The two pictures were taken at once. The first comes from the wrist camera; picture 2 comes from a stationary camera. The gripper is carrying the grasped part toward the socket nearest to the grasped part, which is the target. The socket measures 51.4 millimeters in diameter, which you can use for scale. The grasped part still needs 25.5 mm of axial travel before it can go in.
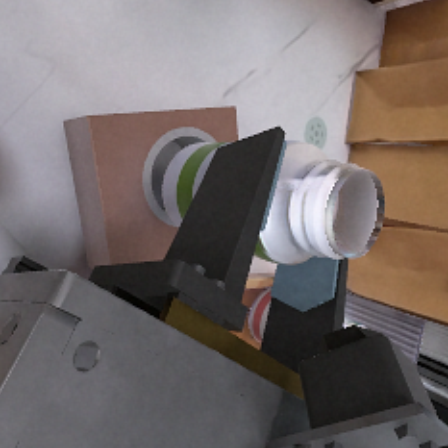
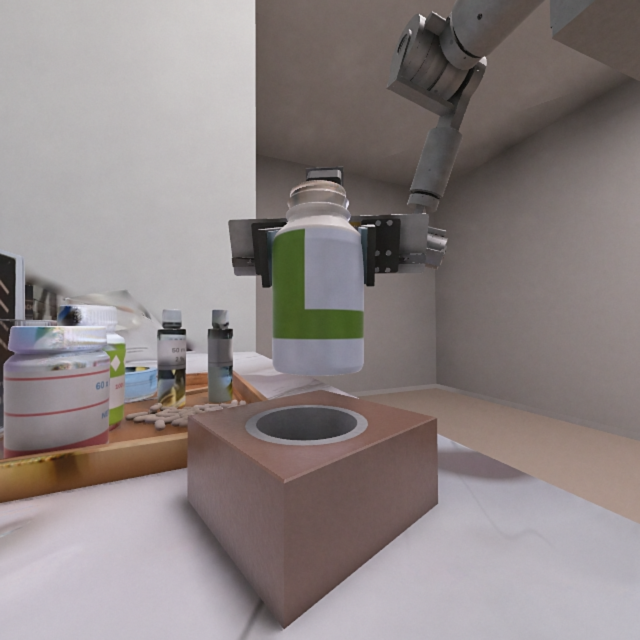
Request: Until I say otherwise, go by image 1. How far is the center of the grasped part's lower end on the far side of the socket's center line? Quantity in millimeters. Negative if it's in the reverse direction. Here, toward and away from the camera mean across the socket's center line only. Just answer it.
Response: -8.6
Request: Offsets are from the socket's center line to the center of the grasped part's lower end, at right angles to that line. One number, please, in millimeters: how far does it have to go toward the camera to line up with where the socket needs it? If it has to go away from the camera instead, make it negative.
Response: -8.6 mm
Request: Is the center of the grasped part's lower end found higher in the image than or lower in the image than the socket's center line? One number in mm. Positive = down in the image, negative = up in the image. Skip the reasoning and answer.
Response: 4.8
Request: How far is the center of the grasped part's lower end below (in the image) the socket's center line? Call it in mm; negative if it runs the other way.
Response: 4.8
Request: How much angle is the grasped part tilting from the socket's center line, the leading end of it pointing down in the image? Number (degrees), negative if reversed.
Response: 0
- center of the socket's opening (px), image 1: [188, 178]
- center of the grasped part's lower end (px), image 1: [199, 188]
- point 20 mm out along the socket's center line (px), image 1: [207, 180]
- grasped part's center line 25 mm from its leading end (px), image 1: [228, 192]
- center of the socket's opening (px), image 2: [307, 421]
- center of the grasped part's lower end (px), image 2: [318, 369]
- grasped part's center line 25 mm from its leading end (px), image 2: [318, 323]
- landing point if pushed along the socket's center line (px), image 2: [318, 416]
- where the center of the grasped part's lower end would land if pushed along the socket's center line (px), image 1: [175, 184]
